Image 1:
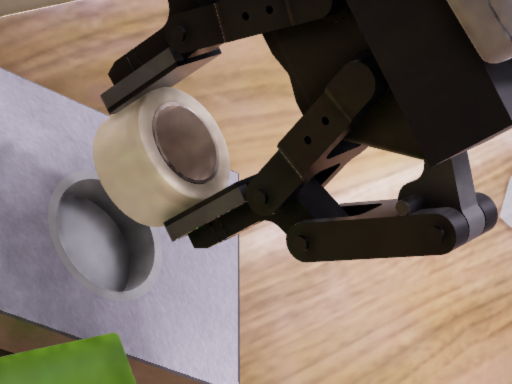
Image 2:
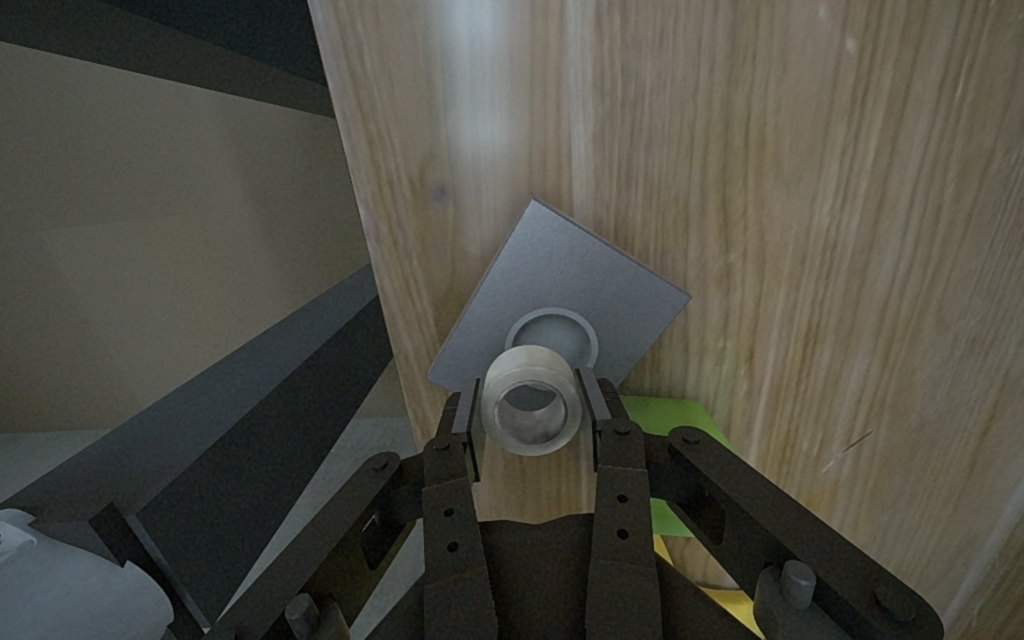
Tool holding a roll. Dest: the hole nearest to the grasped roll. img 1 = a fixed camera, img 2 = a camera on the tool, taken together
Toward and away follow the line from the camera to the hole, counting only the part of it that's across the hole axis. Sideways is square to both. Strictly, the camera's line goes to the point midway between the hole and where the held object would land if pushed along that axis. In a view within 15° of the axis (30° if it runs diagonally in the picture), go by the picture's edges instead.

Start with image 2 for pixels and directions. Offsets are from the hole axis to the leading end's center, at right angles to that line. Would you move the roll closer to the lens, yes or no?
Yes

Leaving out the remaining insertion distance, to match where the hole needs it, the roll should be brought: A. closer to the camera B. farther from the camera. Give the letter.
A

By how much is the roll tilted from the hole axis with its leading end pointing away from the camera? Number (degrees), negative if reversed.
+4.4

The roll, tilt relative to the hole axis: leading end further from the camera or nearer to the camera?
Further

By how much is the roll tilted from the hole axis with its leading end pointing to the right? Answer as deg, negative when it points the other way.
-0.9
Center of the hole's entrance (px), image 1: (106,234)
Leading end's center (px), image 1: (138,171)
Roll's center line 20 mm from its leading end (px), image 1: (180,146)
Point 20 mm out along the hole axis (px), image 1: (143,211)
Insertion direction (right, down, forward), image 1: [-0.66, 0.39, 0.64]
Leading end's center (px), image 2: (529,385)
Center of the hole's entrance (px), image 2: (551,351)
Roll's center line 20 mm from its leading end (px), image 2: (530,410)
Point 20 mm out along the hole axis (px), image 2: (554,371)
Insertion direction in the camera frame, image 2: [0.03, -0.39, 0.92]
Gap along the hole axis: 28.0 mm
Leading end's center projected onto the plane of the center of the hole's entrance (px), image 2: (528,355)
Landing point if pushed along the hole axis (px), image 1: (87,205)
